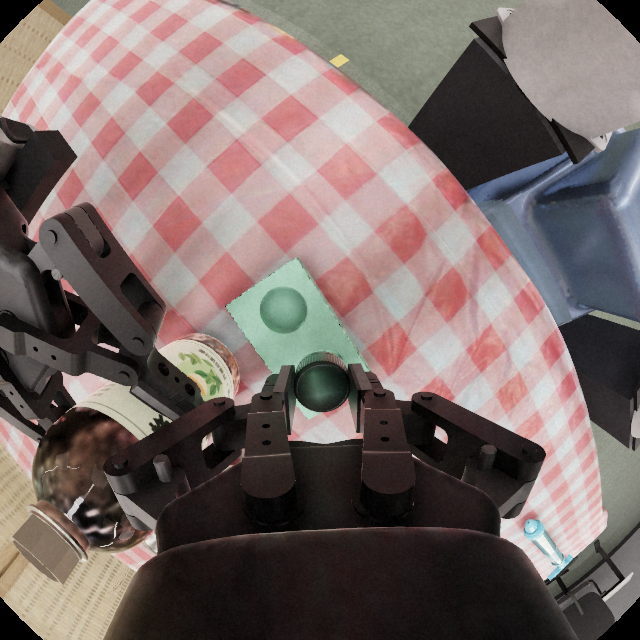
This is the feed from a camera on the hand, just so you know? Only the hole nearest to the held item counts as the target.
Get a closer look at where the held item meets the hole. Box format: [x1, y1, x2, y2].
[270, 310, 390, 430]
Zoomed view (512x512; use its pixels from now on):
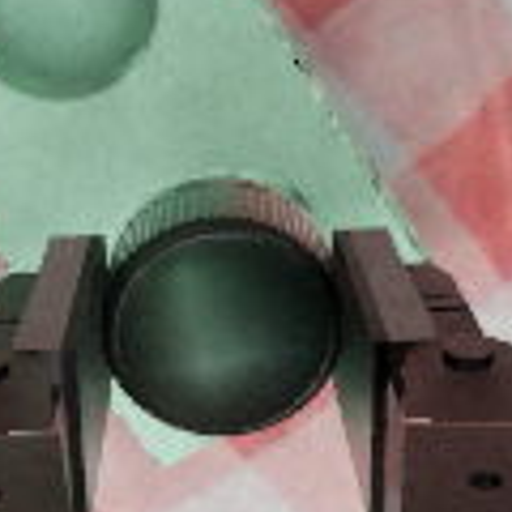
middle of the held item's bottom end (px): (220, 282)
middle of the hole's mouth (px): (233, 260)
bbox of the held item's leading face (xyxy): [108, 175, 332, 381]
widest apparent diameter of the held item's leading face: 225 px
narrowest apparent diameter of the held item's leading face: 206 px
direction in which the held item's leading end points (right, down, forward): [-0.01, -0.19, 0.98]
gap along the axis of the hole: 29.8 mm
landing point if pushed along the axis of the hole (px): (219, 205)
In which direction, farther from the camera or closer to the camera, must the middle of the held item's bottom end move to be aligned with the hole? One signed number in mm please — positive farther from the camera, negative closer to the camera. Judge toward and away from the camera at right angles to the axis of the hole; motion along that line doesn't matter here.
+9.3
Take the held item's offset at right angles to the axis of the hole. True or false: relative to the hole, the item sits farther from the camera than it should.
False
